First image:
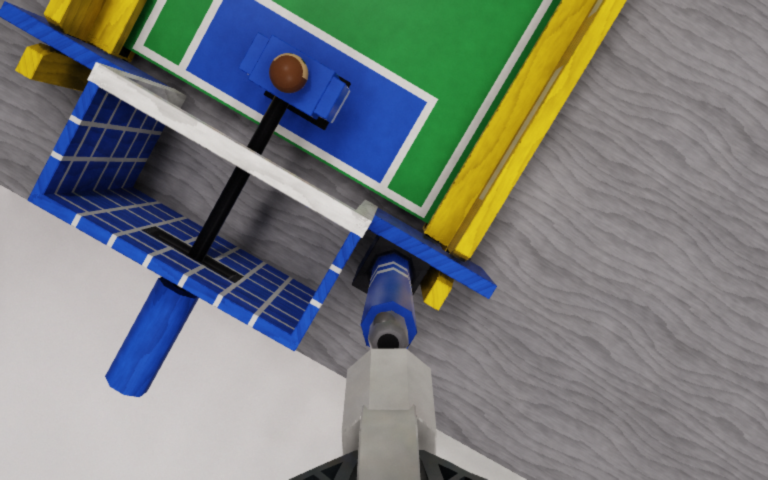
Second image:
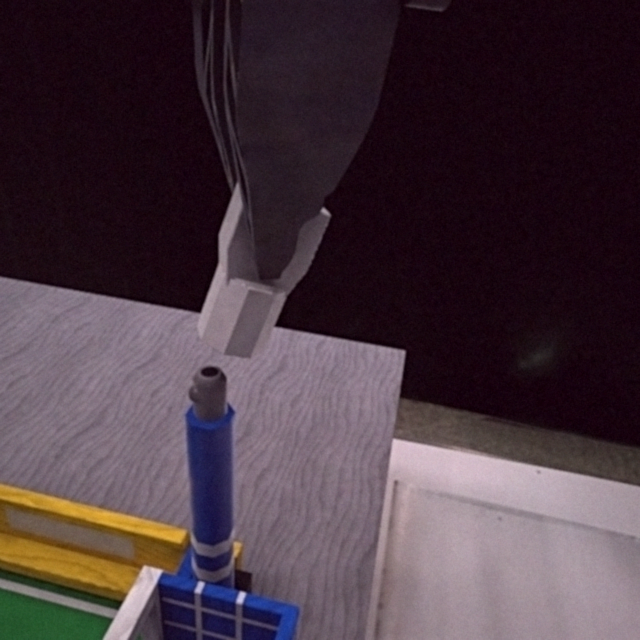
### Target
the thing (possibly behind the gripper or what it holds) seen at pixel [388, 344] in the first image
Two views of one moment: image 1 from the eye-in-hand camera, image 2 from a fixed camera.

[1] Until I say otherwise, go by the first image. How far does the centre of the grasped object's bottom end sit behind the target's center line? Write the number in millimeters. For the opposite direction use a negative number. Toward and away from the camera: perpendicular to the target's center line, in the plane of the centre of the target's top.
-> 5

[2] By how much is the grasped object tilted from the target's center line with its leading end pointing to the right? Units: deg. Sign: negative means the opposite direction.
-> -1

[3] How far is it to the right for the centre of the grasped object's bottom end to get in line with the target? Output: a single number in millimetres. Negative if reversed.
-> 0

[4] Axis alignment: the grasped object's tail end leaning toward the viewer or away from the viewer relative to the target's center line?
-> away

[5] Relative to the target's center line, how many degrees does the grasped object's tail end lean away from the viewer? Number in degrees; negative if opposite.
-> 19

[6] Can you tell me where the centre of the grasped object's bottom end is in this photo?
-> (389, 382)

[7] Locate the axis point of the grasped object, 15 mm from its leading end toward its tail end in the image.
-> (389, 435)

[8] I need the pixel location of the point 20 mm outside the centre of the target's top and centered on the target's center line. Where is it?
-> (386, 374)

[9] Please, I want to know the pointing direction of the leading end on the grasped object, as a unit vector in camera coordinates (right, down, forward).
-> [0.01, -0.43, 0.90]

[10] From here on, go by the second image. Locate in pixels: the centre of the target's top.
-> (209, 371)

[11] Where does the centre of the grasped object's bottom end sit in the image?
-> (230, 339)

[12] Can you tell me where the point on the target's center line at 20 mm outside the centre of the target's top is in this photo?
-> (208, 301)

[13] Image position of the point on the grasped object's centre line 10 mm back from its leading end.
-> (243, 304)

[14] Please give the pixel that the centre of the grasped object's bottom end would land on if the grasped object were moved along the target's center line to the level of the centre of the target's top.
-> (229, 368)

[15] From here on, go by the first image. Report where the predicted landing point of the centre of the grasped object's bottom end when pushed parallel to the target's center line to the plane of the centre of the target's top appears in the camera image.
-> (389, 368)

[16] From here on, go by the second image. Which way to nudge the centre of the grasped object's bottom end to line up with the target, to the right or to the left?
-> left

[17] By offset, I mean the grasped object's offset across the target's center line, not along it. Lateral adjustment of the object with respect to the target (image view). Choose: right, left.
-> Left
